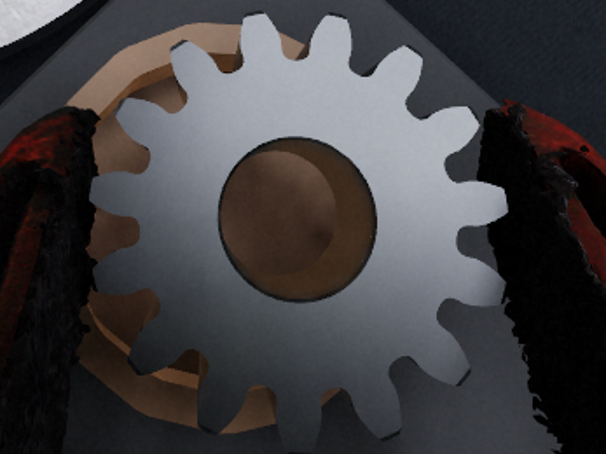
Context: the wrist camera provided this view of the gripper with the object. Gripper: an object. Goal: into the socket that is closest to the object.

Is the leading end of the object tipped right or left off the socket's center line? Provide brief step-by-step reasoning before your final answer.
Leading end at x=276, y=211
20 mm back along its center line: x=292, y=216
If it were straight, that would be at x=318, y=207
The difference has a component of 26.5 px left
At about 9.28 px/mm, that's 26.5 / 9.28 = 2.9 mm
Its tail end leans asin(2.9 / 20) = 8° that way, so its leading end points right
=> right
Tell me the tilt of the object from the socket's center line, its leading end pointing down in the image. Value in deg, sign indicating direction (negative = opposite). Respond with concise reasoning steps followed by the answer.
Leading end at x=276, y=211
20 mm back along its center line: x=292, y=216
If it were straight, that would be at x=318, y=207
The difference has a component of 8.9 px down in the image
At about 9.94 px/mm, that's 8.9 / 9.94 = 0.9 mm
Its tail end leans asin(0.9 / 20) = 3° that way, so its leading end points up in the image
=> -3
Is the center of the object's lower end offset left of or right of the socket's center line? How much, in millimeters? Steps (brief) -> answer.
Leading end at x=276, y=211, socket at x=228, y=212
Gap along the axis ≈ 15.6 mm
Pushed straight in, it lands at x=252, y=214
Its miss has a component of 24.1 px right
Scale that way ≈ 6.8 px/mm
Offset = 24.1 / 6.8 = 3.5 mm
=> right, 3.5 mm
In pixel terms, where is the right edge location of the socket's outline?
x=386, y=213
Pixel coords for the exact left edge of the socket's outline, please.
x=63, y=212
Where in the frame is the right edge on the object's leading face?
x=444, y=212
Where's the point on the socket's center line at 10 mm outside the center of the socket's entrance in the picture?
x=241, y=211
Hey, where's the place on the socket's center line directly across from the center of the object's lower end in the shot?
x=249, y=210
